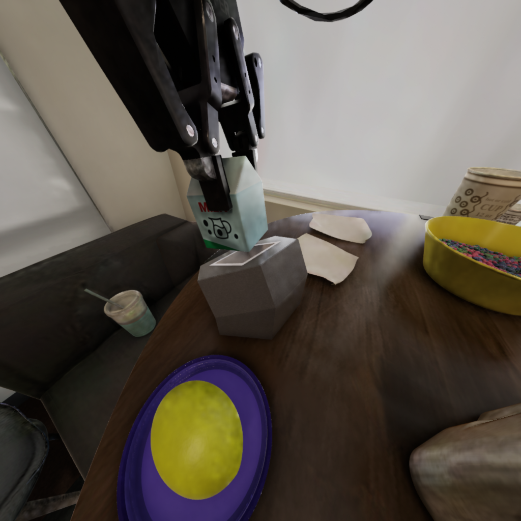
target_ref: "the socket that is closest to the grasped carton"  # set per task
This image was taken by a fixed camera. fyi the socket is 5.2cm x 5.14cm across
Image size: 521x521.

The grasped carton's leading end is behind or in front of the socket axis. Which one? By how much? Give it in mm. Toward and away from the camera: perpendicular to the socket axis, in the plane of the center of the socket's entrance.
Unclear from this view: somewhere between 8 mm in front and 14 mm behind. A closer look or another angle would help.
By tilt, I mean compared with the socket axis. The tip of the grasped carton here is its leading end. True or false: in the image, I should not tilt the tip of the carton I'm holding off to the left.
True
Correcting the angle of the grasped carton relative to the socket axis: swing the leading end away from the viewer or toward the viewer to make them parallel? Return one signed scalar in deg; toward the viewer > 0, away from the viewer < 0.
19
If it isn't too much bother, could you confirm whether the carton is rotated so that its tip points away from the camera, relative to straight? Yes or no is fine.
Yes
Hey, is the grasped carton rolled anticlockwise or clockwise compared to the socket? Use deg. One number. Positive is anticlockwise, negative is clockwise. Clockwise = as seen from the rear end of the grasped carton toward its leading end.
15
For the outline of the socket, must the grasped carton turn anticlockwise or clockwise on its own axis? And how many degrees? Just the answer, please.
clockwise, 15 degrees
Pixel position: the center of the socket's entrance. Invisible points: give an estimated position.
(244, 253)
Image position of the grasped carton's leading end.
(238, 238)
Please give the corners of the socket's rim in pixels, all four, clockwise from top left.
(214, 263), (245, 246), (275, 242), (243, 263)
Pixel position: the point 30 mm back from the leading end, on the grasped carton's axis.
(232, 212)
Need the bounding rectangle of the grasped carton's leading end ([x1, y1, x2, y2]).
[206, 228, 268, 253]
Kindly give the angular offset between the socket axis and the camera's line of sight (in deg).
78 degrees
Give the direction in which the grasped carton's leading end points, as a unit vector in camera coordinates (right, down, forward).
[0.15, 0.81, 0.57]
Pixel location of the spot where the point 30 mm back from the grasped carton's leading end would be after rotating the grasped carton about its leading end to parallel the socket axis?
(228, 211)
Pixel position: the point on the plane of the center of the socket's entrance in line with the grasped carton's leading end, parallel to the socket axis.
(244, 253)
